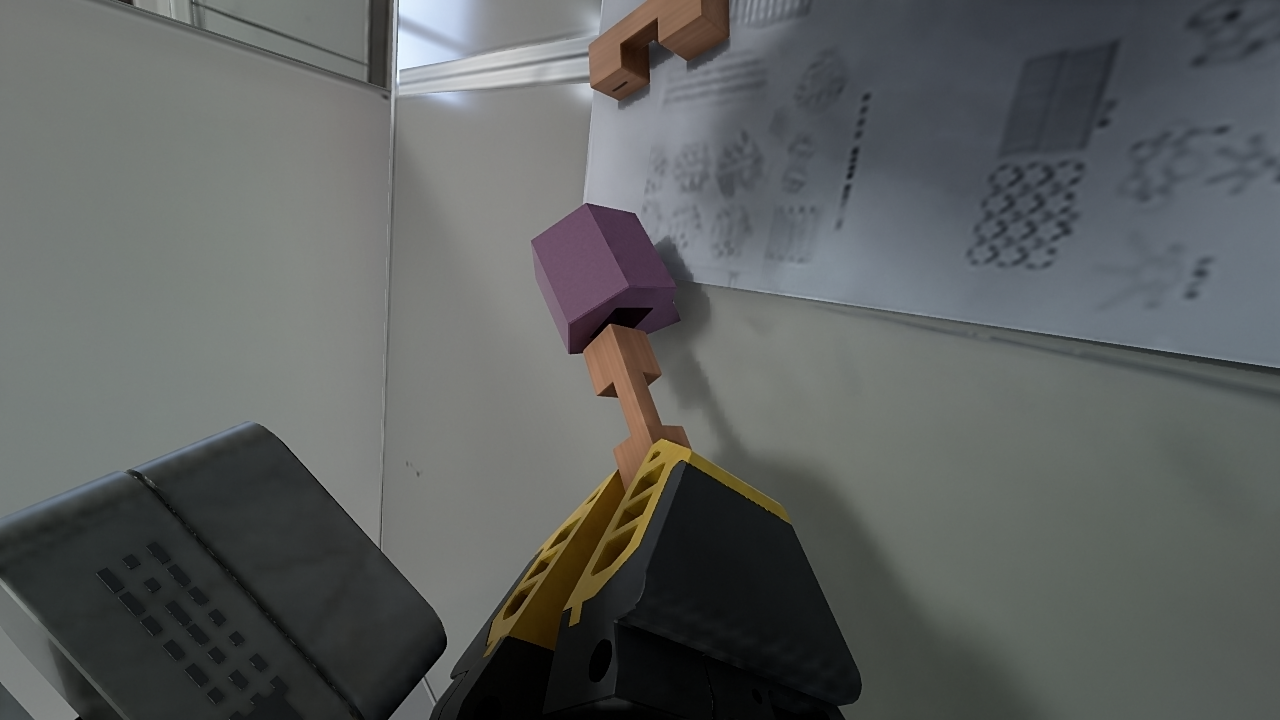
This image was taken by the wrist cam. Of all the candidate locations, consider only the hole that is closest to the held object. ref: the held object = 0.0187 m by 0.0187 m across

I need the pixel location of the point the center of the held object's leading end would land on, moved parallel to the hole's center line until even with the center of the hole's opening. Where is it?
(609, 330)

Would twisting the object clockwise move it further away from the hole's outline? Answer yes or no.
Yes

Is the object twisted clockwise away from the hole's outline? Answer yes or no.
Yes

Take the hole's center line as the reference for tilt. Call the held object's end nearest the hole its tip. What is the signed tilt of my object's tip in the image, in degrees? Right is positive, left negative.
5.3°

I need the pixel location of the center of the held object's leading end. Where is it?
(614, 340)

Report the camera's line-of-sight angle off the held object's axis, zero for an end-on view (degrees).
58.4°

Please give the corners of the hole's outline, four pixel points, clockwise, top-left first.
(616, 307), (654, 307), (626, 336), (588, 338)

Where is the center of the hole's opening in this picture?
(621, 322)

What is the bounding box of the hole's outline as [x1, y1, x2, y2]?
[588, 307, 654, 338]

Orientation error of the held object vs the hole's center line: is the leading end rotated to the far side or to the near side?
Far side

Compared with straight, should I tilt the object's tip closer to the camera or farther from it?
Closer to the camera.

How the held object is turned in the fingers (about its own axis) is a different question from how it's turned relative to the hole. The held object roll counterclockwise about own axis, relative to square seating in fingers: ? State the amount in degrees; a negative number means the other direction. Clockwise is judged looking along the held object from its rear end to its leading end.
+1.3
